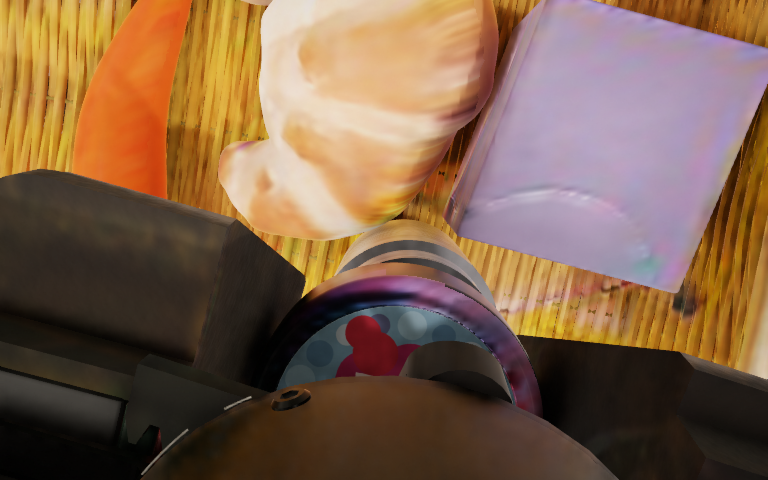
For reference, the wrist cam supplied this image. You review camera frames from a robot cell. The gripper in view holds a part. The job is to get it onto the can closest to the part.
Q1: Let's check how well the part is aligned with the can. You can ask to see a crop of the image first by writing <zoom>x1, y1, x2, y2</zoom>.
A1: <zoom>170, 80, 570, 480</zoom>
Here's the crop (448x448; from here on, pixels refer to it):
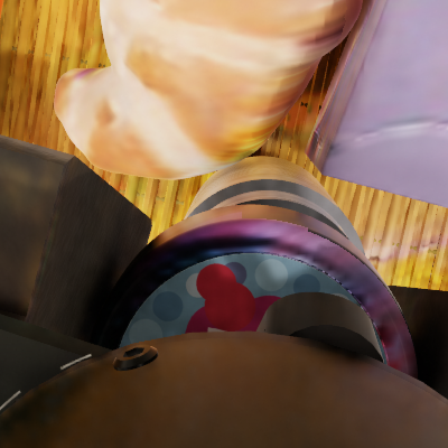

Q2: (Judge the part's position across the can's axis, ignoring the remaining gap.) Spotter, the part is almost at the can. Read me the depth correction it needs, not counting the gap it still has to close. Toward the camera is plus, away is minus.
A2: +1 mm

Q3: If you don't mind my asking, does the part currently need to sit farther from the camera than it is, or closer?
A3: closer

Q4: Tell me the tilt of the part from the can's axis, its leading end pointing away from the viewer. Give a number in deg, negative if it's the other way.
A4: 1

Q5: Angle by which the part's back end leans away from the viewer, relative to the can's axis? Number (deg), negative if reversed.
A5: -1

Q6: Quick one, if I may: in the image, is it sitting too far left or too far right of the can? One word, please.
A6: left

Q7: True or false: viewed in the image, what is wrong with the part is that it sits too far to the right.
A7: False

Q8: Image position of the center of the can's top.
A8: (268, 296)

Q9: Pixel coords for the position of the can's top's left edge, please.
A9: (169, 301)

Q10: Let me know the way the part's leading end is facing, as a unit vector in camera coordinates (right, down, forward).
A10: [0.01, -0.10, 0.99]

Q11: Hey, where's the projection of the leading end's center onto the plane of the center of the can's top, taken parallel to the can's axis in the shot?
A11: (250, 302)
